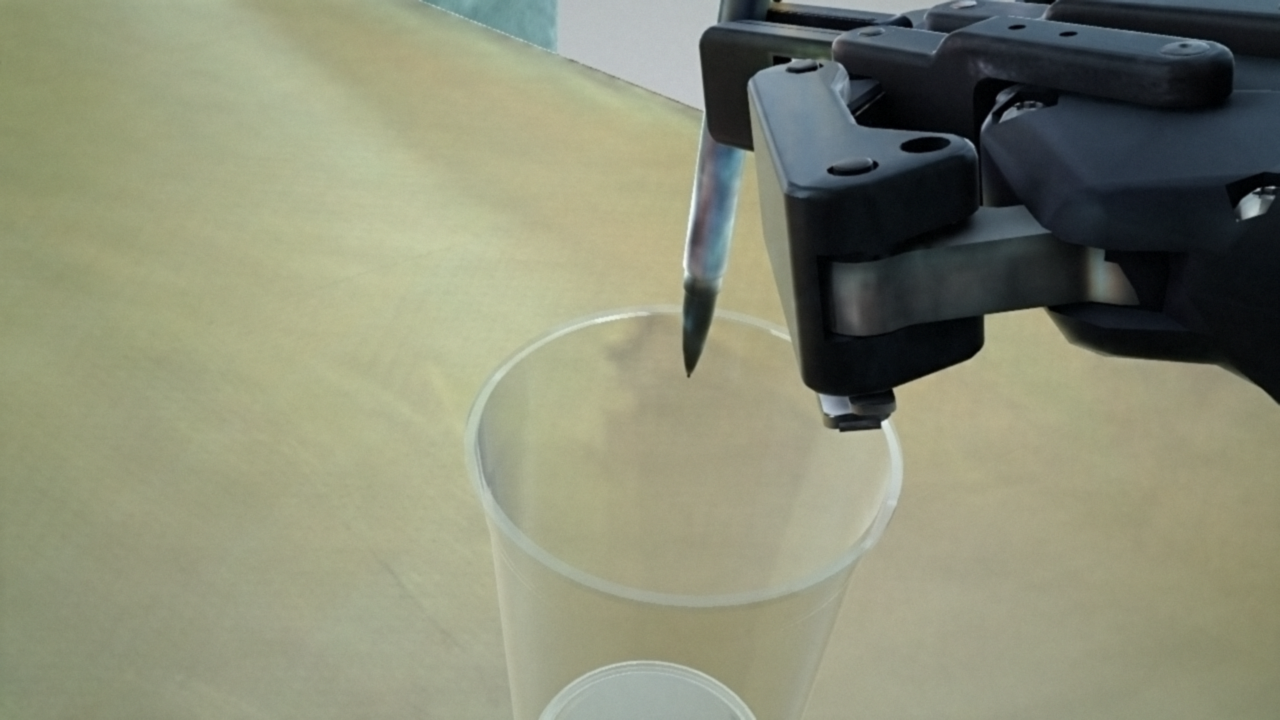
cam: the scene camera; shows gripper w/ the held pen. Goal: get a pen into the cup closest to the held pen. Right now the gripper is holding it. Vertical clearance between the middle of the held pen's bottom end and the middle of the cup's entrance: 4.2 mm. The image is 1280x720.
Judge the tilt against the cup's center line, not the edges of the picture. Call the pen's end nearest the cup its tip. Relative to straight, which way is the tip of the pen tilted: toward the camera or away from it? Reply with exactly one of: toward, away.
away

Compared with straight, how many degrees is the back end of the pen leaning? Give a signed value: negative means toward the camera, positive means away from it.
-2°

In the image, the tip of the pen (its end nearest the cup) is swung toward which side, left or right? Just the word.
left

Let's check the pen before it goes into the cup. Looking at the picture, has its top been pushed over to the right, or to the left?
Right

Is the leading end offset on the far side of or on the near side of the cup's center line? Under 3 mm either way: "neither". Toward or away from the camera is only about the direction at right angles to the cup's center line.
Far side

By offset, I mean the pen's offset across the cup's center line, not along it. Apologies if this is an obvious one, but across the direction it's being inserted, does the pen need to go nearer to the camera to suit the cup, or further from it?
nearer
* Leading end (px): [688, 376]
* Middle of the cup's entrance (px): [684, 439]
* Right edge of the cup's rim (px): [890, 461]
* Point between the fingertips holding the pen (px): [734, 69]
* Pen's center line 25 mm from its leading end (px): [702, 286]
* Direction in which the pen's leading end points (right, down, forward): [-0.09, 0.74, 0.67]
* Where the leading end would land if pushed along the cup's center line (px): [687, 391]
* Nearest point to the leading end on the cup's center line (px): [685, 425]
